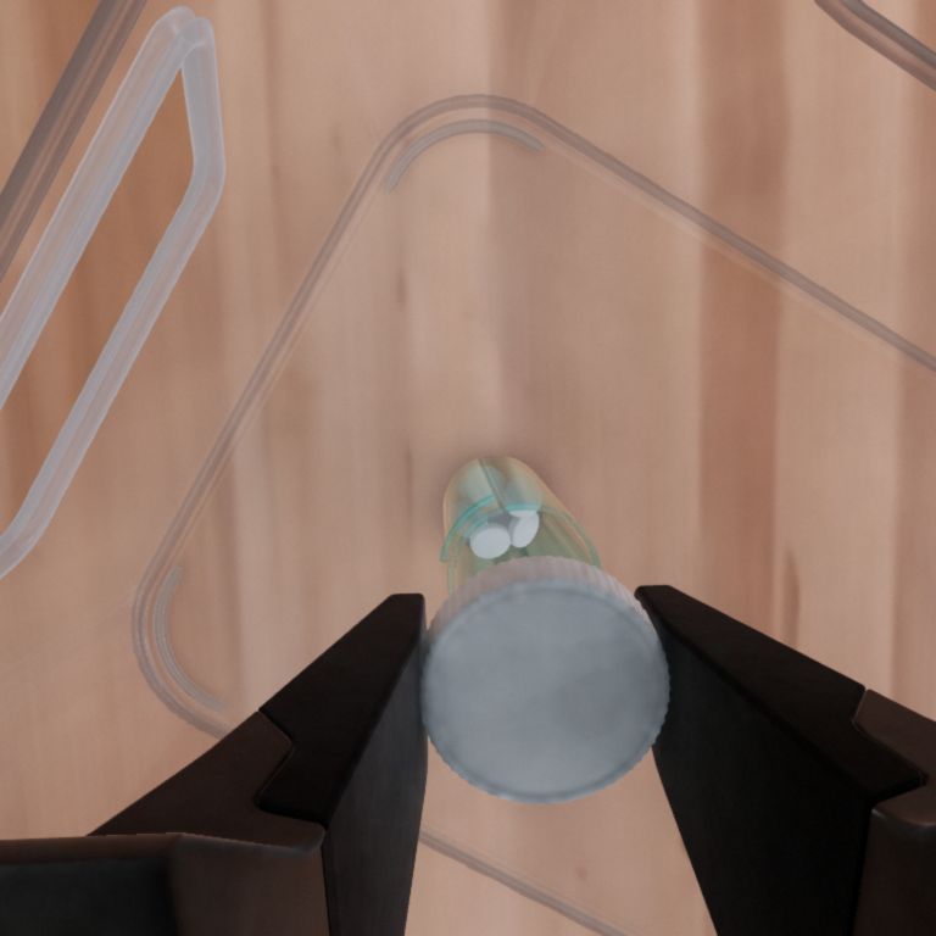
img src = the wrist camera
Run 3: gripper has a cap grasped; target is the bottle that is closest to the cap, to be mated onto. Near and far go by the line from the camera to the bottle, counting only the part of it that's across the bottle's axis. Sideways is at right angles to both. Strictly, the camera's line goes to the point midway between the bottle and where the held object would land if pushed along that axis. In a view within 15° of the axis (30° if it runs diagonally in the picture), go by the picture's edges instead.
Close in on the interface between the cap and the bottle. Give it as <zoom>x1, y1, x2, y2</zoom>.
<zoom>270, 450, 670, 850</zoom>
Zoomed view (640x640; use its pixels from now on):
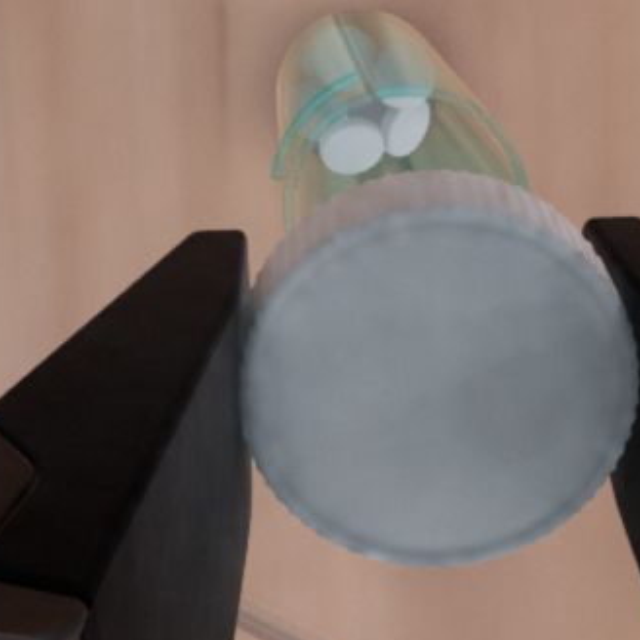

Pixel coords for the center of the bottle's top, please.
(407, 209)

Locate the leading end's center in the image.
(429, 346)

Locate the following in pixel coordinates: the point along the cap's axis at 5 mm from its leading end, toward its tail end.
(437, 383)

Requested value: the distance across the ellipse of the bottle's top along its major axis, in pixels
251 px

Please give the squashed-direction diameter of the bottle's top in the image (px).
240 px

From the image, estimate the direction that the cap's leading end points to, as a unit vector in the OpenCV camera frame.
[-0.02, -0.26, 0.97]

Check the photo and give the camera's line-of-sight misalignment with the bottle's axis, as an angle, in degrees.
16 degrees

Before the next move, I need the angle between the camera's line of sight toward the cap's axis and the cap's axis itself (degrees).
28 degrees

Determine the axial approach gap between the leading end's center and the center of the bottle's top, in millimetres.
32 mm

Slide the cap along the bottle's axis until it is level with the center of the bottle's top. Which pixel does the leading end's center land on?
(386, 219)

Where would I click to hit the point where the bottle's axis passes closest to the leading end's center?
(457, 332)

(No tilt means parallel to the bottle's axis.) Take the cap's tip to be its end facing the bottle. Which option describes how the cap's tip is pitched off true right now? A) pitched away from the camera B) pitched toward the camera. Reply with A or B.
B

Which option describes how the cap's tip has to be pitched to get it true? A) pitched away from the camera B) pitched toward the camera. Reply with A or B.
A

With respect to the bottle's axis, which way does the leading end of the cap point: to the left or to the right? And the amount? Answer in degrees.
Right, 3 degrees

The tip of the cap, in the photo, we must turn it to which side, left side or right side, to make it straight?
left
